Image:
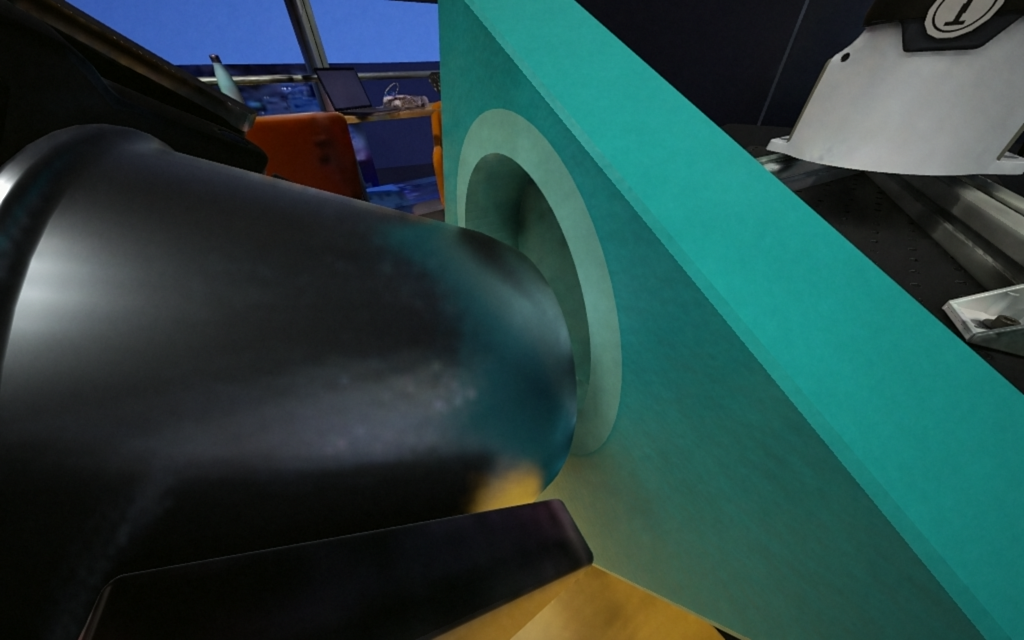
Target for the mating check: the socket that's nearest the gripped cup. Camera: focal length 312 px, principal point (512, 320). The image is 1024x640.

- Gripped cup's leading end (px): (503, 362)
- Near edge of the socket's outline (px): (572, 257)
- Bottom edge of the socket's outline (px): (550, 421)
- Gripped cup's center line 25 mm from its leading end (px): (397, 379)
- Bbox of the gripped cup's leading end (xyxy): [462, 246, 582, 486]
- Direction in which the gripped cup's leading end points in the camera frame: [0.87, -0.07, 0.49]
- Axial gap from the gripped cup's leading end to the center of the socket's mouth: 7.4 mm
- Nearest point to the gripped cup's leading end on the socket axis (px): (483, 305)
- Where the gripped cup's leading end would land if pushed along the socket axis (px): (530, 353)
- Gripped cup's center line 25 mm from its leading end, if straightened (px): (401, 400)
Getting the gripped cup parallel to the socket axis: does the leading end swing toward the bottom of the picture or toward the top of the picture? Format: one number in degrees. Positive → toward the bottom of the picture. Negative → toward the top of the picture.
-11
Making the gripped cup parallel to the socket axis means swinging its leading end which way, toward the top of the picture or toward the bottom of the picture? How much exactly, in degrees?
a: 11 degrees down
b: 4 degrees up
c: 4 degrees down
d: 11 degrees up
d
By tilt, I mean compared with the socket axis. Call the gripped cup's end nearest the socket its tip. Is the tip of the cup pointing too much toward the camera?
No
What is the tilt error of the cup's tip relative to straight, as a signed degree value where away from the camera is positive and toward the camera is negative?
+11°
